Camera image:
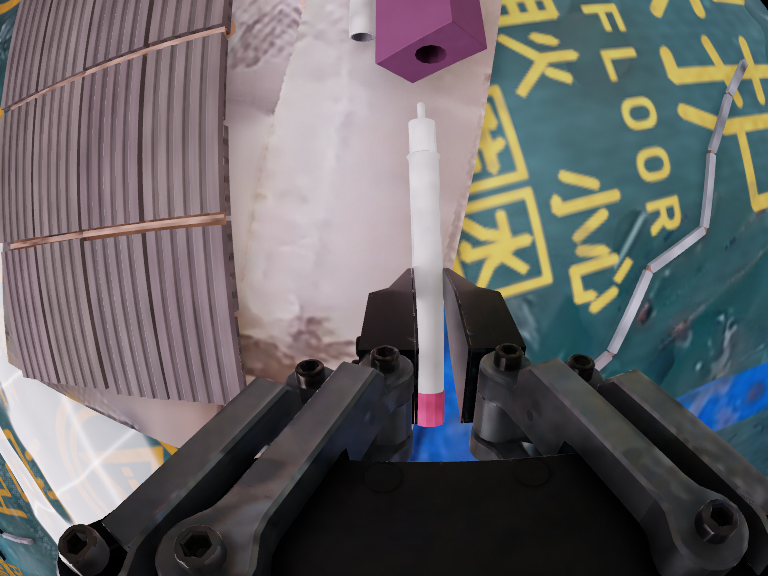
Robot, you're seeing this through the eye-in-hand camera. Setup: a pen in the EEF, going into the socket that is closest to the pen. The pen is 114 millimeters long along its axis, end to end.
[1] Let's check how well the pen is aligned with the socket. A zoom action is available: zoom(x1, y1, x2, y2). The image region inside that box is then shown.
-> zoom(300, 0, 550, 250)
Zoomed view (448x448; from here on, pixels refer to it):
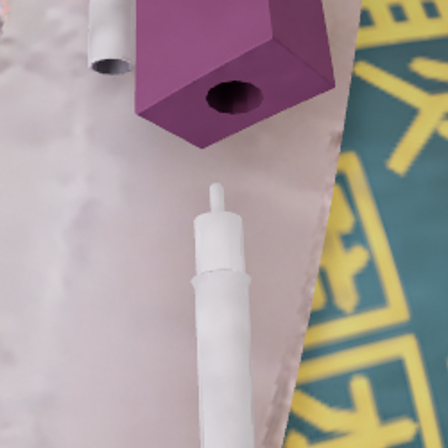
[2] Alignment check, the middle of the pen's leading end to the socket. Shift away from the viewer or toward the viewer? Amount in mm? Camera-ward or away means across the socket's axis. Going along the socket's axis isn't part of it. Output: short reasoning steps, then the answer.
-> Leading end at (216, 183), socket at (234, 97)
Gap along the axis ≈ 24.4 mm
Pushed straight in, it lands at (212, 90)
Its miss has a component of 7.7 px toward the viewer
Scale that way ≈ 2.66 px/mm
Offset = 7.7 / 2.66 = 2.9 mm
Answer: 2.9 mm away
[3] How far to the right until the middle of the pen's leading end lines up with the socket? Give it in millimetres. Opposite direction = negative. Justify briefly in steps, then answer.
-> Leading end at (216, 183), socket at (234, 97)
Gap along the axis ≈ 24.4 mm
Pushed straight in, it lands at (212, 90)
Its miss has a component of 22.1 px to the left
Scale that way ≈ 4.61 px/mm
Offset = 22.1 / 4.61 = 4.8 mm
Answer: 4.8
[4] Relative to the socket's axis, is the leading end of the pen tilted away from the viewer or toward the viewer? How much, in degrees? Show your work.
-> If it were straight, the pen would be seen about 60° from end-on
It's seen about 64° from end-on
Its tail end leans 64 - 60 = 4° away from the viewer, so its leading end points toward the viewer
Answer: 4° toward
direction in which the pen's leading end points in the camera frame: [-0.03, -1.00, -0.01]
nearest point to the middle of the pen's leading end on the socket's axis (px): (240, 189)
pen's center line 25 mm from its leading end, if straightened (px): (219, 295)
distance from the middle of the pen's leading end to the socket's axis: 5.6 mm
